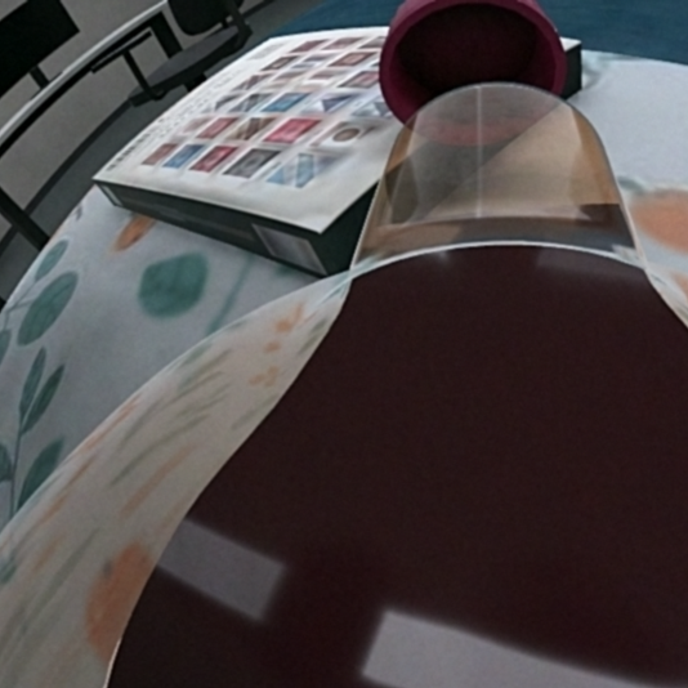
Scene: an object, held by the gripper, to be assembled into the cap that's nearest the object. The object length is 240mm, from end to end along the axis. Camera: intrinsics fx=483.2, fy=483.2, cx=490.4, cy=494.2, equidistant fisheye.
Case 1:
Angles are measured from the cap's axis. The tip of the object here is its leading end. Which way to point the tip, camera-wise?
Toward the camera.
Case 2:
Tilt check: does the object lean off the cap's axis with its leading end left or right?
Right
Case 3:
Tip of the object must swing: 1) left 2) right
1
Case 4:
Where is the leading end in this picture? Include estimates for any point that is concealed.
(497, 181)
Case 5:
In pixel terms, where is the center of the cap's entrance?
(473, 73)
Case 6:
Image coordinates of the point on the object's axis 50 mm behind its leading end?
(515, 671)
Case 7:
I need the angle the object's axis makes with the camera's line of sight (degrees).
30°
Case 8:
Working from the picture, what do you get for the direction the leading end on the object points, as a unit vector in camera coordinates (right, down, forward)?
[-0.01, -0.92, 0.39]
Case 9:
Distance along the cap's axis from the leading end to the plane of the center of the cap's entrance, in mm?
34.2 mm
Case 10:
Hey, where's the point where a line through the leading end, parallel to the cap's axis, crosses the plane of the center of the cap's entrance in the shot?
(475, 73)
